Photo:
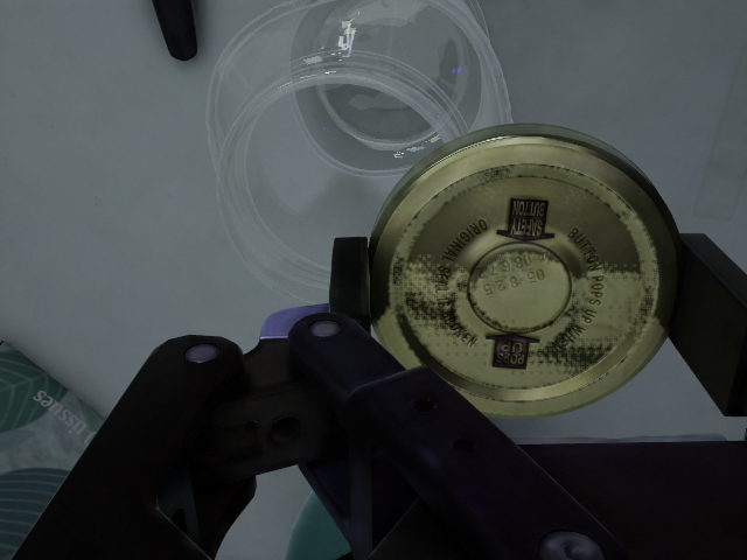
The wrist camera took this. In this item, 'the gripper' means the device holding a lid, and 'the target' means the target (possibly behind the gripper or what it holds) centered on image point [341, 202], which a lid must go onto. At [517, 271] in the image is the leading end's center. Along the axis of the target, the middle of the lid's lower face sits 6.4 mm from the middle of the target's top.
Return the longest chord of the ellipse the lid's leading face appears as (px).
308
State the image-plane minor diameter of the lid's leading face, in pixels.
275
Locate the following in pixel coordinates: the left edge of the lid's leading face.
[367, 263]
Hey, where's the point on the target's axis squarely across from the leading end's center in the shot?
[338, 213]
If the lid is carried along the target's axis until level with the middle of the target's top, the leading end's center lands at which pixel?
[514, 260]
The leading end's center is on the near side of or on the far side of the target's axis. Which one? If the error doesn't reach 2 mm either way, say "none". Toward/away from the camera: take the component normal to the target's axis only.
Far side
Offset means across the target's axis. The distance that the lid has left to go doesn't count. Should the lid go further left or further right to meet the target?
left
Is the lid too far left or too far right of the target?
right
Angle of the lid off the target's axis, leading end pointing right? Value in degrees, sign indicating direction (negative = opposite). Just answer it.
1
